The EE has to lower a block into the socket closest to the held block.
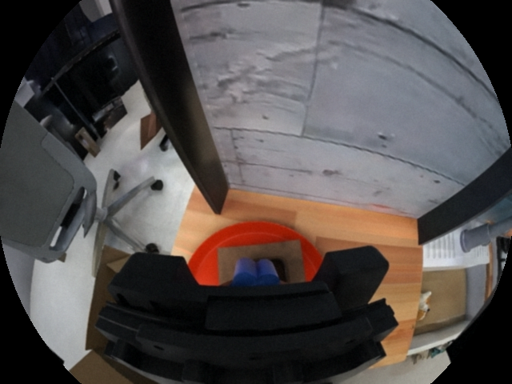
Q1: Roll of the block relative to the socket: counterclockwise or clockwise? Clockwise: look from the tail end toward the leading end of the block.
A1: clockwise

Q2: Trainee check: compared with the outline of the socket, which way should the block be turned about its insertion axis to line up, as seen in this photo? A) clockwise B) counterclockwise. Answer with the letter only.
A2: B
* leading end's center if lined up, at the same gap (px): [269, 276]
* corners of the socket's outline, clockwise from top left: [250, 260], [284, 257], [288, 290], [253, 294]

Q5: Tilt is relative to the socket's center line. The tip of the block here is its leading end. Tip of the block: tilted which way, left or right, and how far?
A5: 6° to the left

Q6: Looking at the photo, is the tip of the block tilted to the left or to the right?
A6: To the left.
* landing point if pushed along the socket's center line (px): [255, 275]
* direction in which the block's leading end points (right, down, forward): [-0.04, 0.08, 1.00]
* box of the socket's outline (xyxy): [250, 257, 288, 294]

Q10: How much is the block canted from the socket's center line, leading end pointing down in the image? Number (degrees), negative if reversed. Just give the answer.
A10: -22

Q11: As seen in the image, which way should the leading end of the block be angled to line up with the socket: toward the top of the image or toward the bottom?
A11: bottom

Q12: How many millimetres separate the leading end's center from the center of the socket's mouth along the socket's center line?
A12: Can't tell exactly when looking along the axis: roughly 16 to 36 mm. A look from the side would settle it.
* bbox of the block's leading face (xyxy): [233, 256, 274, 292]
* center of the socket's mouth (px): [269, 275]
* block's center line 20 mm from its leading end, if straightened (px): [251, 275]
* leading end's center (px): [253, 275]
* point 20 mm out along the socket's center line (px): [269, 276]
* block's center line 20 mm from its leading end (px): [254, 284]
